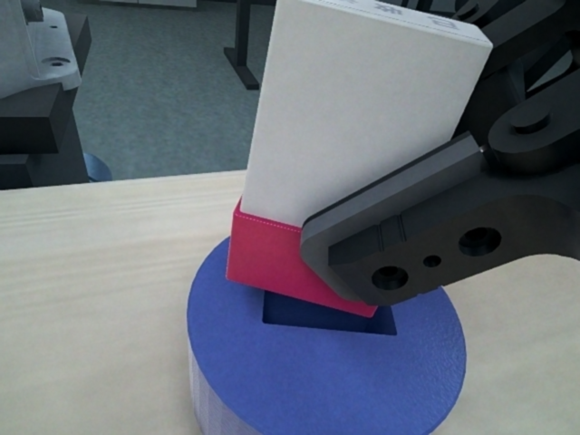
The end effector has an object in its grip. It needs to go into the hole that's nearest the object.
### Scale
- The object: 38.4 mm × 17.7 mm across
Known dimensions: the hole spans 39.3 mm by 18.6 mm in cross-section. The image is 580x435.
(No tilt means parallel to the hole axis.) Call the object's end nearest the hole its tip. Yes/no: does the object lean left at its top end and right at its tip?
no
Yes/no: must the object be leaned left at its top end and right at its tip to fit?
yes
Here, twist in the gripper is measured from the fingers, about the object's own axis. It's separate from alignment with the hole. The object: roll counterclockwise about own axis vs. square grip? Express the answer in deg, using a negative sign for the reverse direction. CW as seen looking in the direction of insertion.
-6.1
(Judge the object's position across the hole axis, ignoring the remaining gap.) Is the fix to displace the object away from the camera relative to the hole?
Yes
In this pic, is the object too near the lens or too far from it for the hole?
Too near
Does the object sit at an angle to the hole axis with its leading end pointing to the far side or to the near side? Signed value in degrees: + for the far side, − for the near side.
-0.7
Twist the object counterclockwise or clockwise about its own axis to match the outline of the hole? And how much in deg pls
counterclockwise, 10.0°
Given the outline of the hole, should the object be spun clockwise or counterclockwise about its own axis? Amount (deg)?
counterclockwise, 10.0°
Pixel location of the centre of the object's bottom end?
[303, 273]
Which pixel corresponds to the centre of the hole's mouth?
[328, 302]
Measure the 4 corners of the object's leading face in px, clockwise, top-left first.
[243, 234], [373, 268], [372, 319], [224, 279]
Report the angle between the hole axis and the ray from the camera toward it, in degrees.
39.4°
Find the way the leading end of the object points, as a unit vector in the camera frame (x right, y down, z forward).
[-0.18, 0.75, 0.64]
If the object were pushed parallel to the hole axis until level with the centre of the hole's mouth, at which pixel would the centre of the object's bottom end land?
[295, 306]
